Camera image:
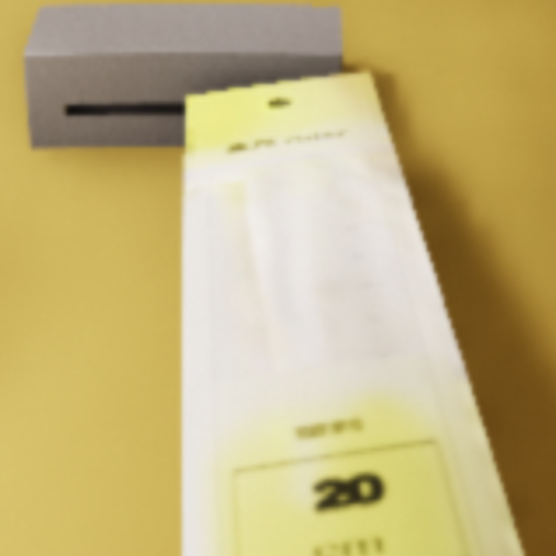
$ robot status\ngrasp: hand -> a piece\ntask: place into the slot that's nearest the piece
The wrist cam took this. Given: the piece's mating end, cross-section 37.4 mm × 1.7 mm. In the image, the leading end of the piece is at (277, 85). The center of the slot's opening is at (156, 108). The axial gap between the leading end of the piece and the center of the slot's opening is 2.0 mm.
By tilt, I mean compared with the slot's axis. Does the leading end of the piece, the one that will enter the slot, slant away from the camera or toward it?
away

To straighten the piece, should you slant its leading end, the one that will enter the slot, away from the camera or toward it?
toward

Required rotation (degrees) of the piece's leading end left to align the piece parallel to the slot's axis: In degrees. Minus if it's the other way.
-2.3

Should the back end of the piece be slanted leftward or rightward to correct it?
It should be slanted leftward.

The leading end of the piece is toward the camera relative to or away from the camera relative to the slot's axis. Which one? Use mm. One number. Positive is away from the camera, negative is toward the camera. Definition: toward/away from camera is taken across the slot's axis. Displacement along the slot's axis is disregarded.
-9

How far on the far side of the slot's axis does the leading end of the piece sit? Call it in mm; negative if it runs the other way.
-9

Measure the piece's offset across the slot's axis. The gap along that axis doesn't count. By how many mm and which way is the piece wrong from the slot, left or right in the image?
24 mm right

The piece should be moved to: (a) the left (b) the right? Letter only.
a

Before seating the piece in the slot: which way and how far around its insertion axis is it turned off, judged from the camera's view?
counterclockwise 8.8°

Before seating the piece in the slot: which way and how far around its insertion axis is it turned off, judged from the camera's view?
counterclockwise 8.8°
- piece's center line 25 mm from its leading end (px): (284, 127)
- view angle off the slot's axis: 29.9°
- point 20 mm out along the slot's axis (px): (148, 157)
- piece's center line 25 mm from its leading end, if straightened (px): (276, 146)
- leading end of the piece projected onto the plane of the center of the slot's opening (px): (278, 80)
